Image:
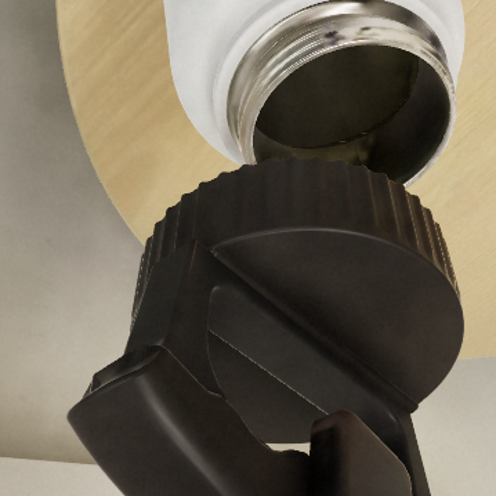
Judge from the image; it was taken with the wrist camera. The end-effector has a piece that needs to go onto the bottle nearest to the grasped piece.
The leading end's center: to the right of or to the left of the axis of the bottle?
Left
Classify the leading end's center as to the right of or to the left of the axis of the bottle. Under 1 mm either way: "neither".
Left
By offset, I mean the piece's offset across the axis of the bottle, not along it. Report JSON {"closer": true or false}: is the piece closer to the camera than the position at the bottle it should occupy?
{"closer": false}
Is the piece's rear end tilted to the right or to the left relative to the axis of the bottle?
Left
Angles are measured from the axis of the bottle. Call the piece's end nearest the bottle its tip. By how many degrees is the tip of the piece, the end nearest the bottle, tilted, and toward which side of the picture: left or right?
8° to the right
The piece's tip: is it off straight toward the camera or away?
Away, by 6°.
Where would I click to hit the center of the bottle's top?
[354, 134]
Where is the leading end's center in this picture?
[295, 276]
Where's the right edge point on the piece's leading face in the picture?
[445, 242]
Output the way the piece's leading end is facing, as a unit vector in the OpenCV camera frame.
[-0.07, -0.57, 0.82]
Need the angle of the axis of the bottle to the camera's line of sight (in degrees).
42
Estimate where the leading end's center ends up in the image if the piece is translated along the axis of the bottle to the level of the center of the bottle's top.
[269, 172]
